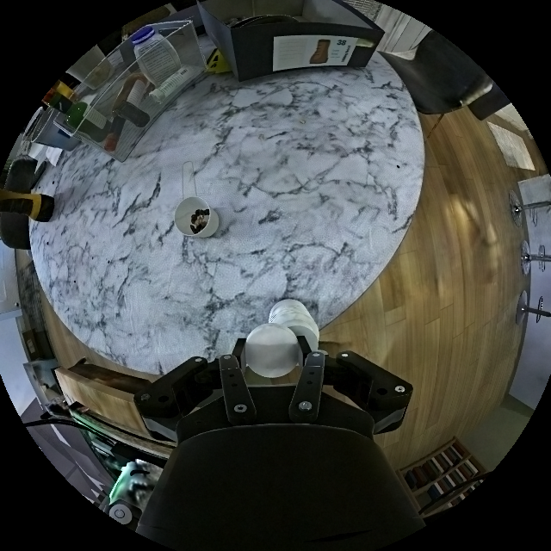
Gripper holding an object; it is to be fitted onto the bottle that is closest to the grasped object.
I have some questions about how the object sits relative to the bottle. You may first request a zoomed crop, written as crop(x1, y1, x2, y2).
crop(170, 240, 340, 410)
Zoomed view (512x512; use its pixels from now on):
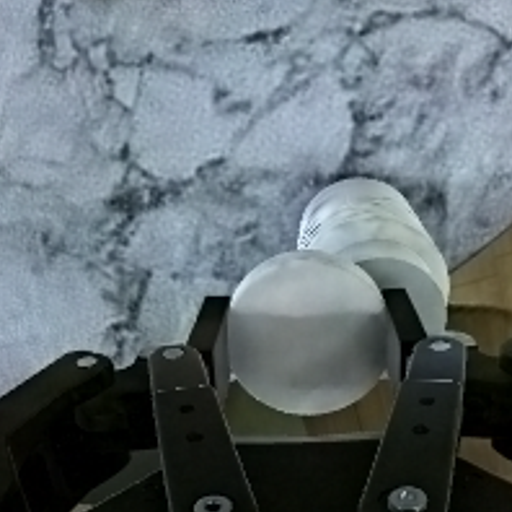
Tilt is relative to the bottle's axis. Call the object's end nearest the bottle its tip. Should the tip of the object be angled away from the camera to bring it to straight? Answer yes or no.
no
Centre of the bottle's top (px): (379, 321)
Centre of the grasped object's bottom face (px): (307, 326)
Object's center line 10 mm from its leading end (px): (307, 338)
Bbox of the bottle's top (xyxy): [311, 258, 446, 379]
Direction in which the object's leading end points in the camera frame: [-0.01, 0.01, 1.00]
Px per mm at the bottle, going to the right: 3.4
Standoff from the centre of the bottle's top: 2.6 mm
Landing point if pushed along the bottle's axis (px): (307, 322)
